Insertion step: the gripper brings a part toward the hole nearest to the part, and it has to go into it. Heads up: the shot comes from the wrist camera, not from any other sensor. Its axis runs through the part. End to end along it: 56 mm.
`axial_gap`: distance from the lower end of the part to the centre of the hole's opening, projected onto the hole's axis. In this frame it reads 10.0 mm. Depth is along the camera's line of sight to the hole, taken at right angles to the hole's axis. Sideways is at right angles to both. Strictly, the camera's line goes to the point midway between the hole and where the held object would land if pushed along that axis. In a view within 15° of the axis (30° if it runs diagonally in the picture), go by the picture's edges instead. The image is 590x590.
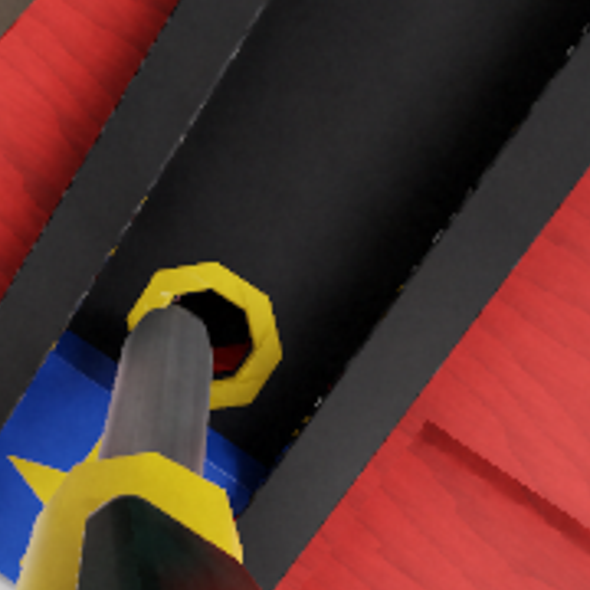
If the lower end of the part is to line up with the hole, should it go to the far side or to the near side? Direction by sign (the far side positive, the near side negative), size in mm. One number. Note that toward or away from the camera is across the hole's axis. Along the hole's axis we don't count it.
3.1

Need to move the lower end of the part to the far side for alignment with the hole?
yes

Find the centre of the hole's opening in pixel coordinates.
[203, 337]

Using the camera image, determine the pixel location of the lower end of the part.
[171, 333]

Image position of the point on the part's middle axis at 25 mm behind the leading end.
[146, 491]

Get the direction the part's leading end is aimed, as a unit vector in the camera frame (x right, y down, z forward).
[0.06, -0.33, 0.94]

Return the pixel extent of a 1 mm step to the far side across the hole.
7.6

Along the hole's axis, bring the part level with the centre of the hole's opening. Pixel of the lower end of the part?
[191, 301]
